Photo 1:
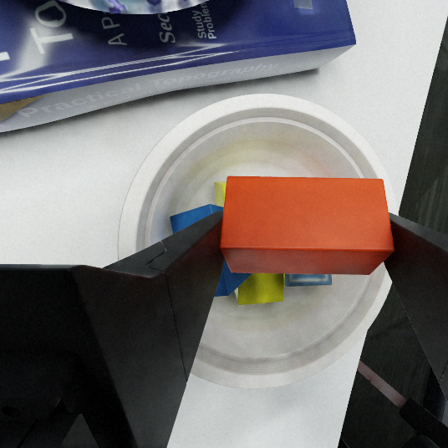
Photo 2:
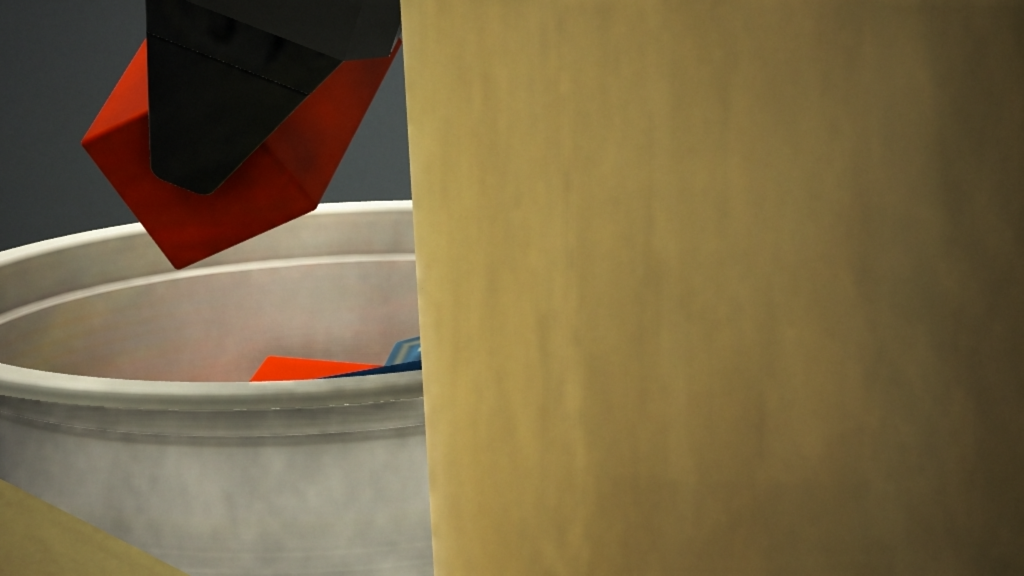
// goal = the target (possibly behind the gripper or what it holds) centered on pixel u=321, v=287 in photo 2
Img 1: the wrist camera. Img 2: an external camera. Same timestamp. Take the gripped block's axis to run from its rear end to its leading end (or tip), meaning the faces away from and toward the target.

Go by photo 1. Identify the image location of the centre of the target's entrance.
(283, 240)
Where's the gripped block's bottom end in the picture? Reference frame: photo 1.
(300, 240)
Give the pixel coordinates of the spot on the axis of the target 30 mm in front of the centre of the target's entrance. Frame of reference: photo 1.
(307, 249)
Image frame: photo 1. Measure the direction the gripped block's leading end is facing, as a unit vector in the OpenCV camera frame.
[-0.01, 0.41, 0.91]
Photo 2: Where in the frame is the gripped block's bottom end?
(293, 154)
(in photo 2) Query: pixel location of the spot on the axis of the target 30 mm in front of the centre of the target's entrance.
(310, 119)
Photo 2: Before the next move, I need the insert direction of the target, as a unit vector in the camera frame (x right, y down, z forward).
[0.05, 0.98, 0.21]
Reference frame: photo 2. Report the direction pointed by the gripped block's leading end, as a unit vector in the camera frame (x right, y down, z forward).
[0.52, 0.78, 0.36]
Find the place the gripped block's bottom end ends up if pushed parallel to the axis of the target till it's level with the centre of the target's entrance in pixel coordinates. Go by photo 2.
(301, 288)
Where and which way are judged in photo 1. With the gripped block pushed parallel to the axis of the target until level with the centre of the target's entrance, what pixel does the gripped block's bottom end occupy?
(281, 234)
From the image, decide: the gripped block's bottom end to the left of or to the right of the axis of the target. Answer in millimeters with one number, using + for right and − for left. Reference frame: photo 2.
-3.4
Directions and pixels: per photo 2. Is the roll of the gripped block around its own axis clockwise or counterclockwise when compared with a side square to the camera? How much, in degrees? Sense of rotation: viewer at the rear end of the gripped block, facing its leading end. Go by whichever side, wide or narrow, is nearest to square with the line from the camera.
clockwise, 30°
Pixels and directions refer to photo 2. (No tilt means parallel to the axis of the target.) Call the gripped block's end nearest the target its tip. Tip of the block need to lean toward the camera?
Yes
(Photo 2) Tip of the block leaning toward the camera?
No
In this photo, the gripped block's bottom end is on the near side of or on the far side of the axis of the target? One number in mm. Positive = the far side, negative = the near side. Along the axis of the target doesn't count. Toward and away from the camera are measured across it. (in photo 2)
+0.3
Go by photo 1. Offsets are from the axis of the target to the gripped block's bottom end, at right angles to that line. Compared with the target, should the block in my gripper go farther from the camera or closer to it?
It should go farther from the camera.
